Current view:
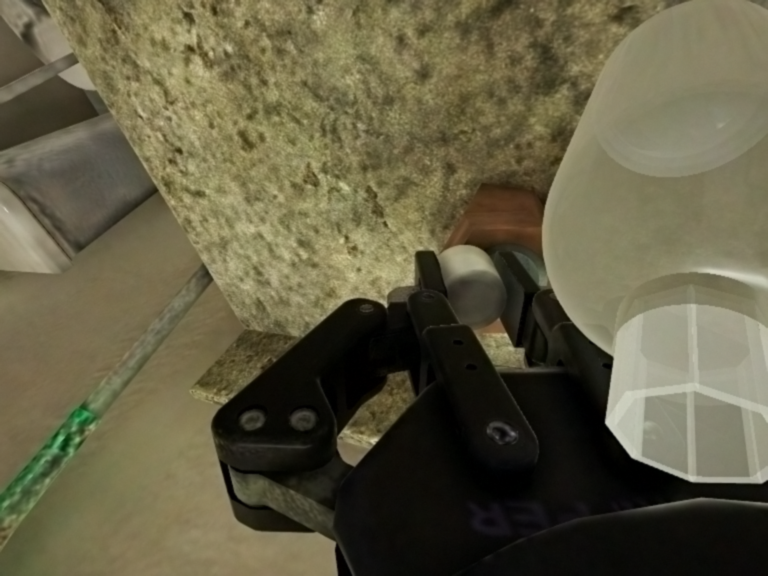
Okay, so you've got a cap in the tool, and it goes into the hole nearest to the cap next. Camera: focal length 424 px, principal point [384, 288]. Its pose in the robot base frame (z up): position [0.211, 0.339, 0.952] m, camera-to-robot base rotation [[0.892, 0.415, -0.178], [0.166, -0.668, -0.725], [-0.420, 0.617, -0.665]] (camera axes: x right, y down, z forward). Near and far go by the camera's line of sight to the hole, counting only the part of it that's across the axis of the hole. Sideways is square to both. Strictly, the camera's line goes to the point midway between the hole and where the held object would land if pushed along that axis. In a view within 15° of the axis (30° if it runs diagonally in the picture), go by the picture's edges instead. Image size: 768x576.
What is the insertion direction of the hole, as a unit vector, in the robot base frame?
[-0.30, -0.39, -0.87]

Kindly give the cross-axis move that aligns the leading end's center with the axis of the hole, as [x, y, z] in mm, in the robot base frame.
[20.4, -3.1, -5.6]

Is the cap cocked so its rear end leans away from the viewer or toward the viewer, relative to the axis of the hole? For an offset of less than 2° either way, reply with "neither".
Away

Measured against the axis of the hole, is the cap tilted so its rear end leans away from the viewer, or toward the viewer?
Away

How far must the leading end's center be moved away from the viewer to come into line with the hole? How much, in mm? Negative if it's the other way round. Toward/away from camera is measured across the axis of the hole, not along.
16.0

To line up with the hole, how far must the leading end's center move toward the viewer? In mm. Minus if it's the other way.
-16.0

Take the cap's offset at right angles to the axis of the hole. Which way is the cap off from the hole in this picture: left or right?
left

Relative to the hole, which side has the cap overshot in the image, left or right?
Left

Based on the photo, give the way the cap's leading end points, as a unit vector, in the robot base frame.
[-0.34, -0.34, -0.88]

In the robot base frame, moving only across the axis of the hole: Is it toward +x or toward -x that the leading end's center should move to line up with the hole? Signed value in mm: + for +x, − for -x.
20.4
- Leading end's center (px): [461, 274]
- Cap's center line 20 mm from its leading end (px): [469, 298]
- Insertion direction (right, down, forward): [0.04, -0.40, 0.91]
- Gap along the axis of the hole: 9.0 mm
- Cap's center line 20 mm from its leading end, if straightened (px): [468, 295]
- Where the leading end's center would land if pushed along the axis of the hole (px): [458, 266]
